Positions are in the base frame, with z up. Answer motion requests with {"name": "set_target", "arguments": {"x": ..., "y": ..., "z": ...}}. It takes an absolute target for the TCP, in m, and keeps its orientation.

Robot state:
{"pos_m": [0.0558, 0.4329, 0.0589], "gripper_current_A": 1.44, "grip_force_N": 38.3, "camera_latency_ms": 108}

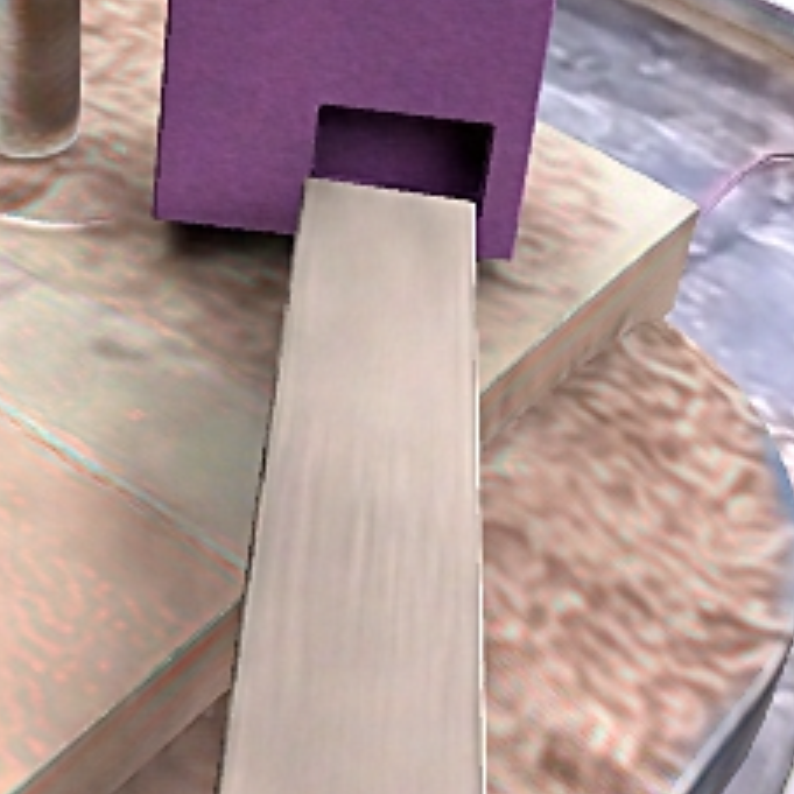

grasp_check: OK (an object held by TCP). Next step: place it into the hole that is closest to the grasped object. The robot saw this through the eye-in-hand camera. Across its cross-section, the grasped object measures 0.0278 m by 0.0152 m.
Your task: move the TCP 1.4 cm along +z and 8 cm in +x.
{"name": "set_target", "arguments": {"x": 0.1358, "y": 0.4329, "z": 0.0729}}
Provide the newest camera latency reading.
108 ms
